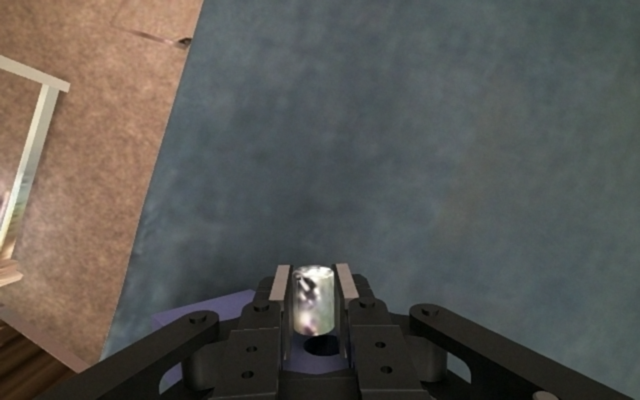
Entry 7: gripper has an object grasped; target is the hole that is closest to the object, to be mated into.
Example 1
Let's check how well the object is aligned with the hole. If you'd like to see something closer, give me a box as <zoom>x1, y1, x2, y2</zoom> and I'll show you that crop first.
<zoom>240, 250, 370, 380</zoom>
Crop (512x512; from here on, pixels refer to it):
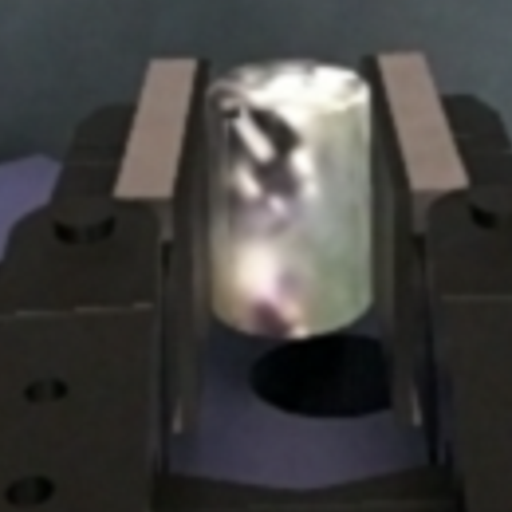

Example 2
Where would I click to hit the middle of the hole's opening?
(336, 374)

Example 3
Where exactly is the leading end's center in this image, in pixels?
(292, 298)

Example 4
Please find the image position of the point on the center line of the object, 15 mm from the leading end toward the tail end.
(290, 160)

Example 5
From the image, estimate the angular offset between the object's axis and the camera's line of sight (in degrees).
63

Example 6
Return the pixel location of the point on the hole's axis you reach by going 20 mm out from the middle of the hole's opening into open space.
(335, 187)

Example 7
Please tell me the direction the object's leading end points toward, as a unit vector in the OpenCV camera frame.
[0.01, 0.99, 0.13]

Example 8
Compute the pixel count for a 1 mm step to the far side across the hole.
4.6

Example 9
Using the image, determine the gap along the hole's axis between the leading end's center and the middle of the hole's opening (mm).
8.3

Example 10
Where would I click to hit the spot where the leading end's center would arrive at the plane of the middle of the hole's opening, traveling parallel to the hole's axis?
(292, 374)

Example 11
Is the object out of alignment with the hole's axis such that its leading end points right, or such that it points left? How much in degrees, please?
0°

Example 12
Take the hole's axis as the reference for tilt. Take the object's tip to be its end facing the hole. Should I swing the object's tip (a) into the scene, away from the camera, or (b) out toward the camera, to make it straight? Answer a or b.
b

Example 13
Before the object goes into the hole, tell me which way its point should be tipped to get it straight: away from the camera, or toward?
Toward

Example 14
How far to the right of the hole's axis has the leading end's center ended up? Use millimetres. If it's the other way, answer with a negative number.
-4.6

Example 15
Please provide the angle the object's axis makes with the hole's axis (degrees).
3

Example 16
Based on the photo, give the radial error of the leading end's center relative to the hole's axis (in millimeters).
4.6
